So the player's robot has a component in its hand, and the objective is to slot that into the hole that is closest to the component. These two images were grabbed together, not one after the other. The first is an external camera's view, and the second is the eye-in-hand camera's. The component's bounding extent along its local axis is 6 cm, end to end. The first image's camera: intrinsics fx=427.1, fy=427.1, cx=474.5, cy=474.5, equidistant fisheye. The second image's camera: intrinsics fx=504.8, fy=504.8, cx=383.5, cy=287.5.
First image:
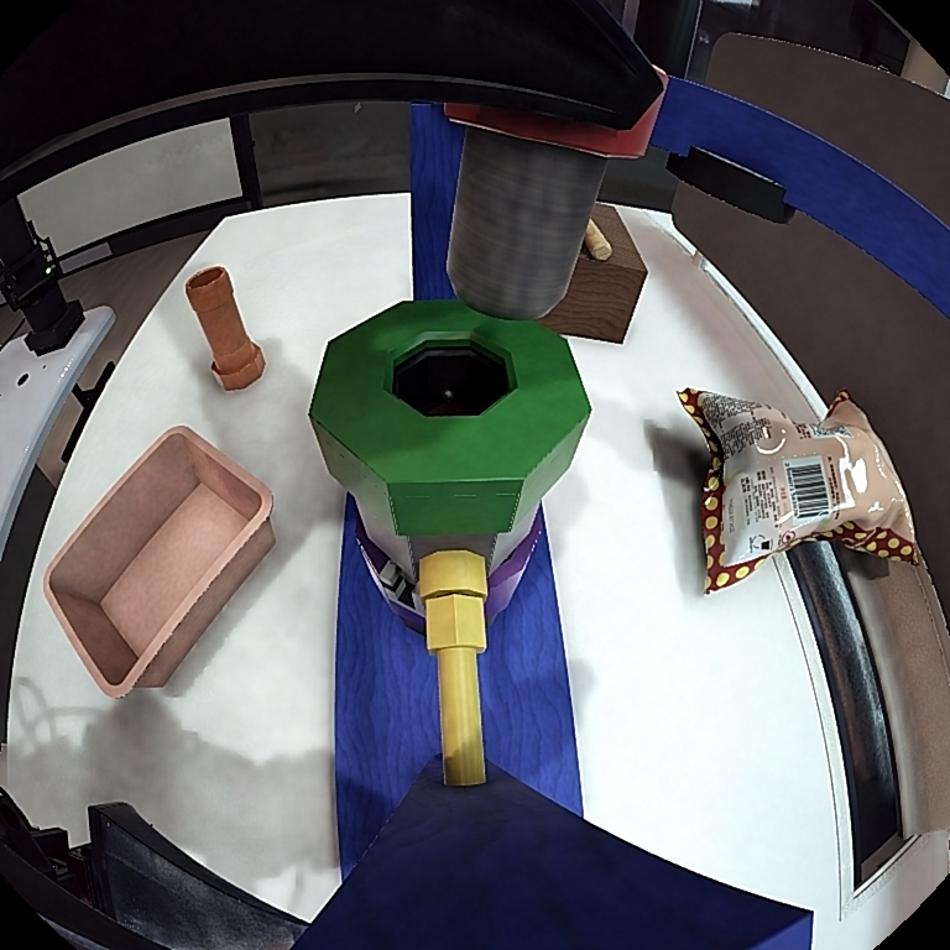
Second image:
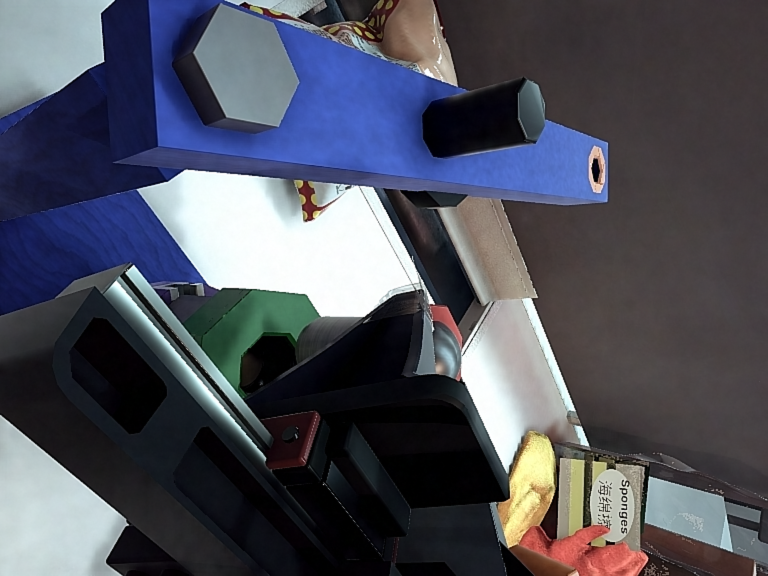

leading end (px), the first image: (503, 294)
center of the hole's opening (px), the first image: (450, 369)
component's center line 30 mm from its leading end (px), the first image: (533, 159)
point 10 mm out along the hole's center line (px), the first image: (451, 334)
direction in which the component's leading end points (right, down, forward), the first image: [-0.15, 0.57, 0.81]
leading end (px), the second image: (316, 349)
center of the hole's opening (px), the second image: (273, 370)
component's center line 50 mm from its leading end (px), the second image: (427, 357)
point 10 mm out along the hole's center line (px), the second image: (288, 374)
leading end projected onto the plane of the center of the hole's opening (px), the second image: (286, 344)
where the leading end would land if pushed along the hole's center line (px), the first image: (495, 358)
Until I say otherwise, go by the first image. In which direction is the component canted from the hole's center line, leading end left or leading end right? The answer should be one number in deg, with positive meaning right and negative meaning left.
-5
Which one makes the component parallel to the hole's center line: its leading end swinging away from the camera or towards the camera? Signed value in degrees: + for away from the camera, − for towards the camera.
1
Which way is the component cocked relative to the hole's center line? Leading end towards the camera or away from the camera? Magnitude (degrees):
towards, 1°
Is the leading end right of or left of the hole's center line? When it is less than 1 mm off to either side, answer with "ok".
right
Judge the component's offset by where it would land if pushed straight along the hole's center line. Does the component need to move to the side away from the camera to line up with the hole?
No
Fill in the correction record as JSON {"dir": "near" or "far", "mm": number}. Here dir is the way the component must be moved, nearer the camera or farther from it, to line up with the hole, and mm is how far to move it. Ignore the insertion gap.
{"dir": "near", "mm": 4.9}
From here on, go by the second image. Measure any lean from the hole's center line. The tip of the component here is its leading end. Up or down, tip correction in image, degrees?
Up 4°
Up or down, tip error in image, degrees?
Down 4°
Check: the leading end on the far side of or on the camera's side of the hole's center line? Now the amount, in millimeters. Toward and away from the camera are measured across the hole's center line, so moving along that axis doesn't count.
far side, 3.1 mm
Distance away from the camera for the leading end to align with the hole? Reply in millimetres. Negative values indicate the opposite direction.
-3.1
